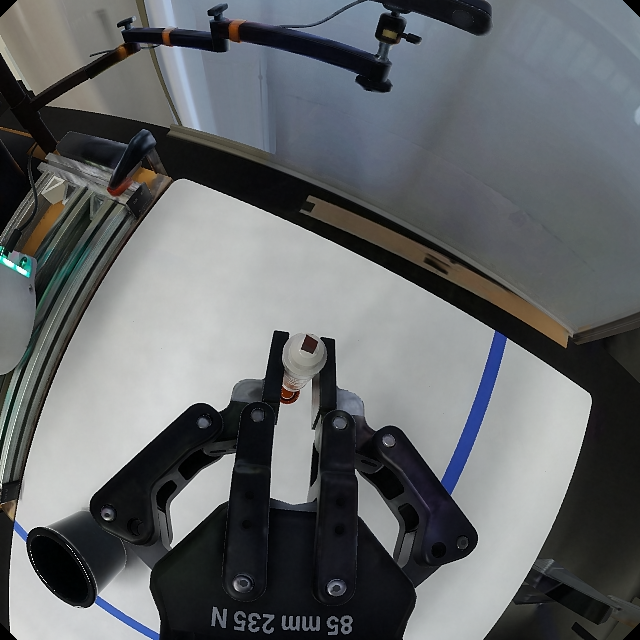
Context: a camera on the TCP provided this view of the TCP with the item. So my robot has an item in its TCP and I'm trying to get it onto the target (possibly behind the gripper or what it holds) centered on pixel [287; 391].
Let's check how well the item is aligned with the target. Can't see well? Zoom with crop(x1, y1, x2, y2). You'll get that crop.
crop(250, 340, 350, 440)
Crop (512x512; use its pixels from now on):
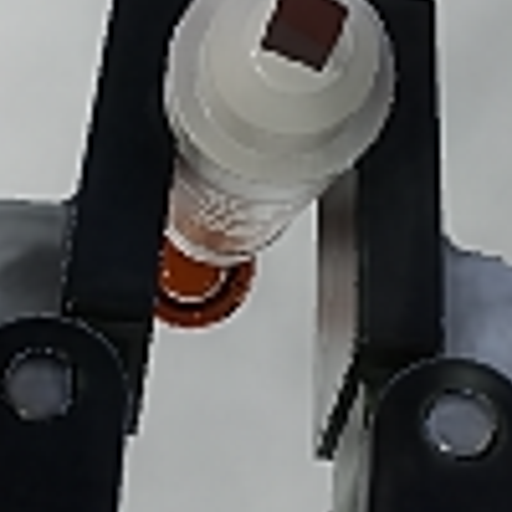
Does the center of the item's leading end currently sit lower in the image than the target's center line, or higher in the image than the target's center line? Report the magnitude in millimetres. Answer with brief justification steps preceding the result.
Lower end at [221, 196], target at [189, 263]
Gap along the axis ≈ 5.7 mm
Pushed straight on, it lands at [221, 198]
Its miss has a component of 65.4 px toward the top of the picture
Scale that way ≈ 7.34 px/mm
Offset = 65.4 / 7.34 = 8.9 mm
Answer: Higher, 8.9 mm
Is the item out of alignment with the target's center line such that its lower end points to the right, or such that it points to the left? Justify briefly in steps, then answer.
Lower end at [221, 196]
50 mm back along its center line: [246, 147]
If it were straight, that would be at [229, 171]
The difference has a component of 16.4 px to the right
At about 9.95 px/mm, that's 16.4 / 9.95 = 1.6 mm
Its top leans asin(1.6 / 50) = 2° that way, so its lower end points to the left
Answer: Left
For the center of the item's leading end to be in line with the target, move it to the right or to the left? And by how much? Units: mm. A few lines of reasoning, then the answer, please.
Lower end at [221, 196], target at [189, 263]
Gap along the axis ≈ 5.7 mm
Pushed straight on, it lands at [221, 198]
Its miss has a component of 30.4 px to the right
Scale that way ≈ 7.39 px/mm
Offset = 30.4 / 7.39 = 4.1 mm
Answer: Left, 4.1 mm
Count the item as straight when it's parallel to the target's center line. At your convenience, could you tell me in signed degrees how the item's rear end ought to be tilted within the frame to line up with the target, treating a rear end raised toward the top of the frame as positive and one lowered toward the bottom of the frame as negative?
-3°
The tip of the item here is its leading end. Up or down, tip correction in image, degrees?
Up 3°
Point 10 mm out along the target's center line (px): [189, 263]
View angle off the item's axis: 6 degrees
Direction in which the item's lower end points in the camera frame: [-0.13, 0.29, 0.95]
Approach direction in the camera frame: [-0.10, 0.24, 0.97]
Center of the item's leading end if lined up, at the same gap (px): [189, 263]
